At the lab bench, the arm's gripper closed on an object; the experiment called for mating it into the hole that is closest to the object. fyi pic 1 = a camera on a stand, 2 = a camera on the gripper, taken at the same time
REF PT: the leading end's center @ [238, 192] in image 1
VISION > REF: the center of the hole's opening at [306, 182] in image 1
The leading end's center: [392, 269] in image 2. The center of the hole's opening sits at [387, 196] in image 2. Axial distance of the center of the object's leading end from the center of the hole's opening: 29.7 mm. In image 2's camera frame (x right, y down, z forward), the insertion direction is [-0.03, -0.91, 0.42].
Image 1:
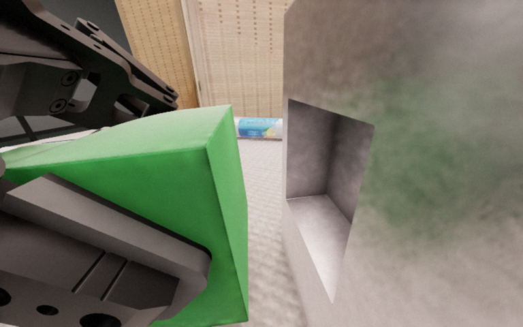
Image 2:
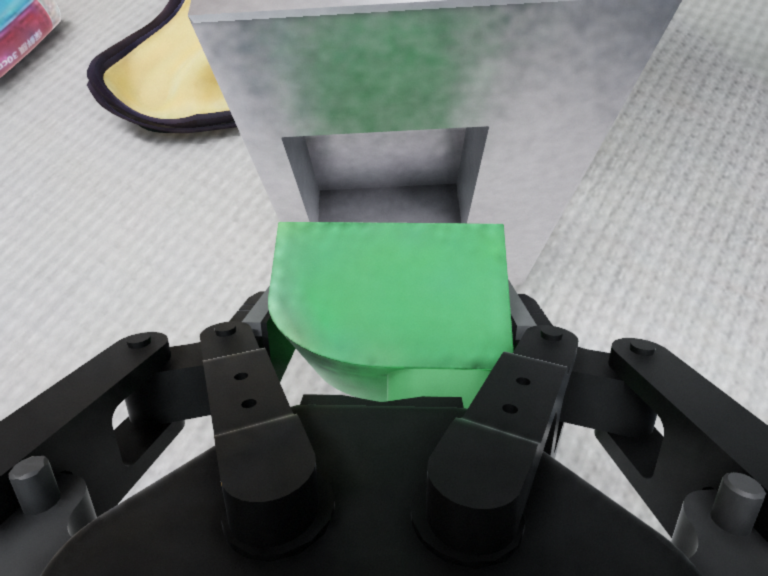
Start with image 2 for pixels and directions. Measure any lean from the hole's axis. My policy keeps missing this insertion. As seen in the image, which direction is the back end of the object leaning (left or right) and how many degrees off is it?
Left, 4 degrees
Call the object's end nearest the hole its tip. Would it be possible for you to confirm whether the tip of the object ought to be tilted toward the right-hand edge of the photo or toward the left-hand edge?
It ought to be tilted toward the left-hand edge.
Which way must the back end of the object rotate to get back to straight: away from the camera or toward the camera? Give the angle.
Toward the camera, 3°
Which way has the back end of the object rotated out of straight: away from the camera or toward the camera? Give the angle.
Away from the camera, 3°
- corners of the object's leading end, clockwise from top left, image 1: [231, 104], [247, 204], [248, 322], [205, 146]
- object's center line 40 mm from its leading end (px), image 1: [142, 203]
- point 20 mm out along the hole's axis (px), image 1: [261, 187]
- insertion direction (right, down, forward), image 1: [0.99, -0.10, 0.11]
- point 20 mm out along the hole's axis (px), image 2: [390, 243]
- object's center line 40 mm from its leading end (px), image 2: [388, 387]
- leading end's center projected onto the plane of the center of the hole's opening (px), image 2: [388, 197]
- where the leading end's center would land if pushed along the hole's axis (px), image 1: [306, 184]
